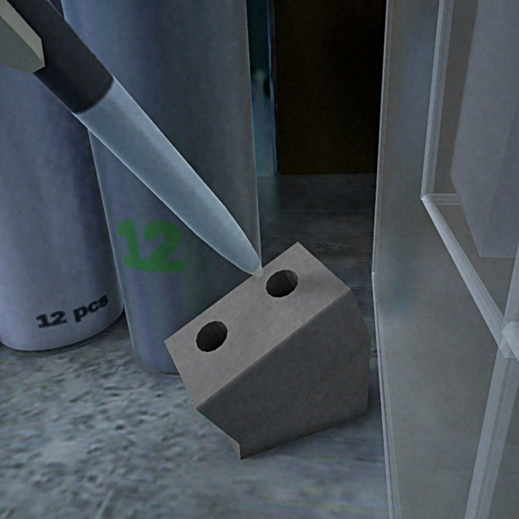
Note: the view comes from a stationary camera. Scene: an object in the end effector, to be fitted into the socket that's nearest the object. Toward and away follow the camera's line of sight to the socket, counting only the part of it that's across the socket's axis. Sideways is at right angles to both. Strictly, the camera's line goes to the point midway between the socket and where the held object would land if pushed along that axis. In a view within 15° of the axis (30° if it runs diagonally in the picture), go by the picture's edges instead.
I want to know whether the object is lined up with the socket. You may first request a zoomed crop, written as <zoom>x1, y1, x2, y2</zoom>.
<zoom>160, 170, 320, 330</zoom>
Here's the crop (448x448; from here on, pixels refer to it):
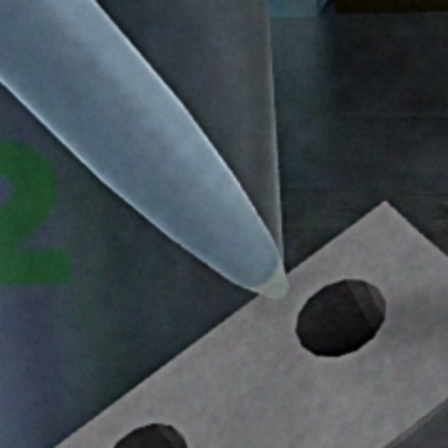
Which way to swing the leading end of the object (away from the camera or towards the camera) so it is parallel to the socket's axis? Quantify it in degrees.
6° towards
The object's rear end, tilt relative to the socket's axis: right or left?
left
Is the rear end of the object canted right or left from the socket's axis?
left
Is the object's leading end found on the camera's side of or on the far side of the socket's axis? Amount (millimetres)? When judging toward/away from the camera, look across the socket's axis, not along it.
1.9 mm to the far side
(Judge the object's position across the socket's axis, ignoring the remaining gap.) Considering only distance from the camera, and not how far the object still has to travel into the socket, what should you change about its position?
Move it closer to the camera
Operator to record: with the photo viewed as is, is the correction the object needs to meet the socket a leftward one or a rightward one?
Rightward
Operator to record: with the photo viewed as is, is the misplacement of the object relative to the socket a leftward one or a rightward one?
Leftward
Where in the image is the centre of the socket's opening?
[340, 317]
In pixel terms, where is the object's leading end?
[278, 289]
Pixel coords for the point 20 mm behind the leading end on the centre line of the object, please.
[192, 196]
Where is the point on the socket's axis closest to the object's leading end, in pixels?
[318, 279]
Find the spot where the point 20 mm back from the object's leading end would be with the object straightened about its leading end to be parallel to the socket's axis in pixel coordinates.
[205, 171]
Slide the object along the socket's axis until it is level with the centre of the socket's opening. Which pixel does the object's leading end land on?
[301, 326]
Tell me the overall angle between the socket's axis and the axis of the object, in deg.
9
